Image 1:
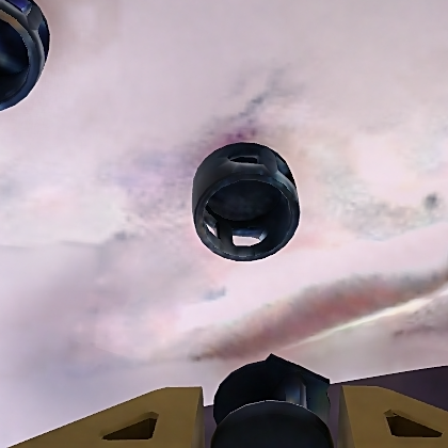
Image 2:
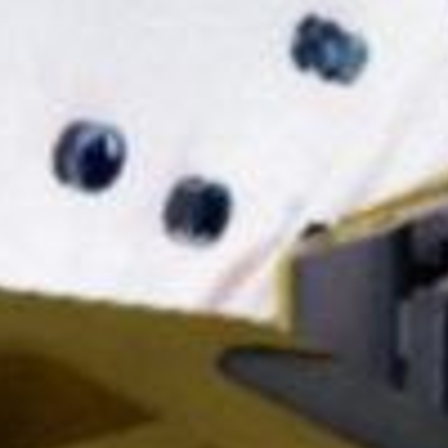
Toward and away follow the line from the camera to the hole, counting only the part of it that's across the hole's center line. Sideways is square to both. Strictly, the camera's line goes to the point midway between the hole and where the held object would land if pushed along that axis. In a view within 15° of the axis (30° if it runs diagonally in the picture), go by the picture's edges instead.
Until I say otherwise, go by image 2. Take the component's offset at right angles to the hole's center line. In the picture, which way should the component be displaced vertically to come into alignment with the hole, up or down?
Up
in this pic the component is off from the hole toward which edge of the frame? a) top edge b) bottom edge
b
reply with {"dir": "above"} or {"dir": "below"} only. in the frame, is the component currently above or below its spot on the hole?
{"dir": "below"}
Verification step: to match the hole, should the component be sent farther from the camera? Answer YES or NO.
NO
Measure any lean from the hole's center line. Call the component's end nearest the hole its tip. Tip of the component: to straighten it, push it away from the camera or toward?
Toward
